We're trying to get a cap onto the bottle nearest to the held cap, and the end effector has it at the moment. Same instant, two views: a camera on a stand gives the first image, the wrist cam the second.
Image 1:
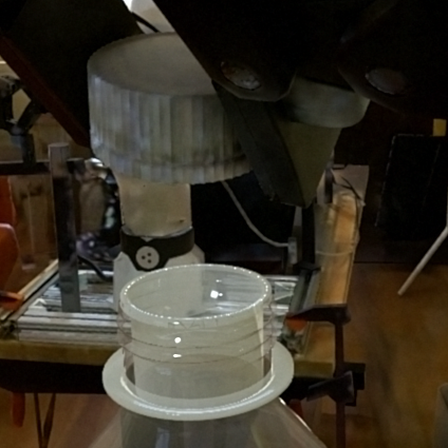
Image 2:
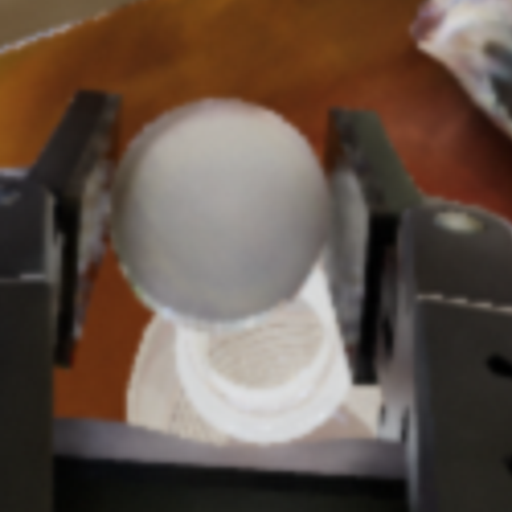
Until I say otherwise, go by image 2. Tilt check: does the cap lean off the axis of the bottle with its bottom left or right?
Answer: left
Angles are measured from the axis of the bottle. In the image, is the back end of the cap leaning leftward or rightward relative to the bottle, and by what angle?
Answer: Rightward, 4°
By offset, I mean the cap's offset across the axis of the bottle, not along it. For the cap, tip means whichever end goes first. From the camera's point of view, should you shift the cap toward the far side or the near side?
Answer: The near side
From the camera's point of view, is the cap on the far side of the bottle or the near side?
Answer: The far side
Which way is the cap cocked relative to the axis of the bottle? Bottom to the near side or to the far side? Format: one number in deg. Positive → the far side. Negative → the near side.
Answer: 15
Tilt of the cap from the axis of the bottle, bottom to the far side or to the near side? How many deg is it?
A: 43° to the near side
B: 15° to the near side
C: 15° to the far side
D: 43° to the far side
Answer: C
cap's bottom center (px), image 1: (184, 142)
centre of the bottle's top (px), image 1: (196, 289)
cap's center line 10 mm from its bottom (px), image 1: (183, 86)
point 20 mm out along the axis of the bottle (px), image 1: (193, 172)
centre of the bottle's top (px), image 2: (259, 315)
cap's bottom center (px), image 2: (218, 224)
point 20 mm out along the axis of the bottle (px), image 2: (249, 270)
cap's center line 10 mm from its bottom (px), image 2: (219, 210)
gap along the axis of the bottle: 23.5 mm
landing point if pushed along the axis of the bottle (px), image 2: (233, 281)
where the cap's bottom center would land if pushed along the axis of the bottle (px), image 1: (188, 274)
